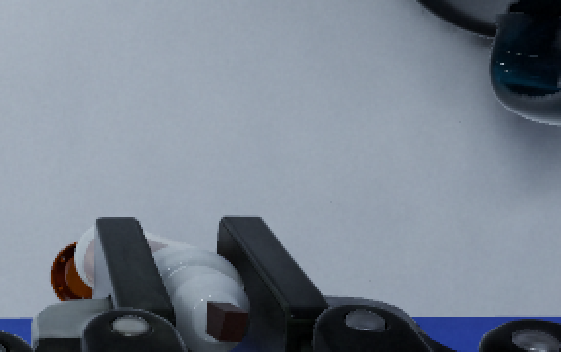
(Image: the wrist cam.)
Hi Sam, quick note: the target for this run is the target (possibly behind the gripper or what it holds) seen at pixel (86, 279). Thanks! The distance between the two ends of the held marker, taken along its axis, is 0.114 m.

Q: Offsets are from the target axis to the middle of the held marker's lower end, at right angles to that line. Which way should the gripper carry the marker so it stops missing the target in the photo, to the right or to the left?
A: It should carry it to the left.
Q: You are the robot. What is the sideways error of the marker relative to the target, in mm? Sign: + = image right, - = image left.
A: +6 mm
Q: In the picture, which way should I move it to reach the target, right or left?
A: left
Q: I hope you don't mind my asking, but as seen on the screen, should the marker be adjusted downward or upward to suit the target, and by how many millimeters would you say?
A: Downward, 6 mm
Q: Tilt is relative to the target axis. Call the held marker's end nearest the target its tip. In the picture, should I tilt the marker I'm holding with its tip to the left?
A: No
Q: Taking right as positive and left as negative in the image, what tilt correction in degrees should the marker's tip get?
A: 5°
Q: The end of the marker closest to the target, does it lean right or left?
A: It leans left.
